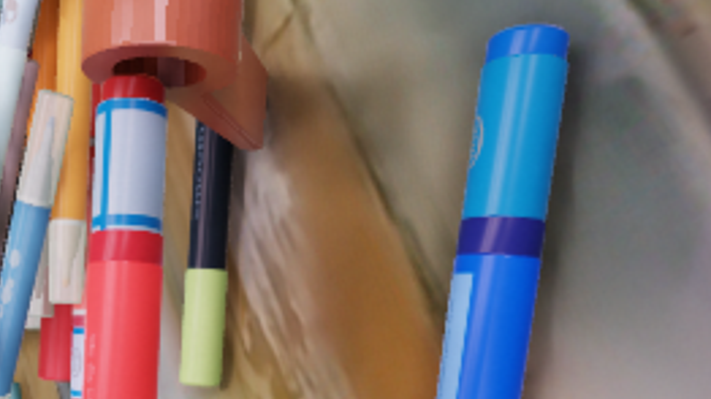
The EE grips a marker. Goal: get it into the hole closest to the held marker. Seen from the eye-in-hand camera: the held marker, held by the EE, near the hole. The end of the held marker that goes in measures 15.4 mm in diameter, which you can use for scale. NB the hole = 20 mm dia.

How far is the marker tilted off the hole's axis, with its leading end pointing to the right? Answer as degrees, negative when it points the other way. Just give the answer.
0
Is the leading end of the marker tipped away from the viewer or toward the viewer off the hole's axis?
Away
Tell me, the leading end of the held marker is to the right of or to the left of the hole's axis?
Left
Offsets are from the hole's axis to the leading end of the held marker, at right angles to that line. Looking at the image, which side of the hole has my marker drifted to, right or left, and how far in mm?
Left, 5 mm
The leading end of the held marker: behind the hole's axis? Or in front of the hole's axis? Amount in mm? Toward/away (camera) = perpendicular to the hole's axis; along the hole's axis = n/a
6 mm behind
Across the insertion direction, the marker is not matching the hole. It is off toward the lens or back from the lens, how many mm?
Back from the lens, 6 mm.
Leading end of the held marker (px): [133, 83]
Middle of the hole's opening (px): [159, 73]
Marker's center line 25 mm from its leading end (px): [128, 199]
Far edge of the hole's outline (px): [157, 88]
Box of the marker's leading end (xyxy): [101, 71, 165, 95]
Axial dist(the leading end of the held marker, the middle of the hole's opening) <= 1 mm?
Yes
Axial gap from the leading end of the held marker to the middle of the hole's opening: 1 mm
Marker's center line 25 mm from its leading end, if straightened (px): [127, 200]
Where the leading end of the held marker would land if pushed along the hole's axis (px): [133, 80]
